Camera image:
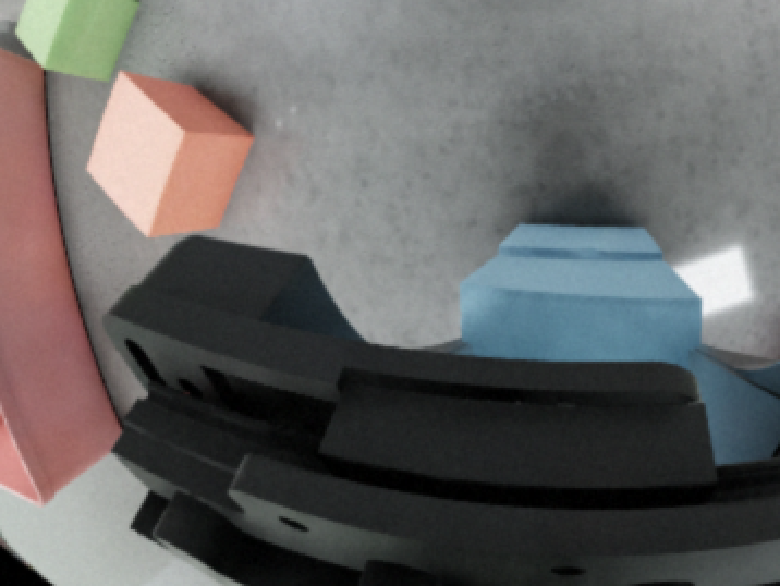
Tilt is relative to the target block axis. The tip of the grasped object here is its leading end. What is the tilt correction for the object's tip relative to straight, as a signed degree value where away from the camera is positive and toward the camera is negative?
-4°
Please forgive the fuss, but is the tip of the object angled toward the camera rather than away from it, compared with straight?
No
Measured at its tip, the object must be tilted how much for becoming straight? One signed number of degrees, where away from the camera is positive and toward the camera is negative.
-4°
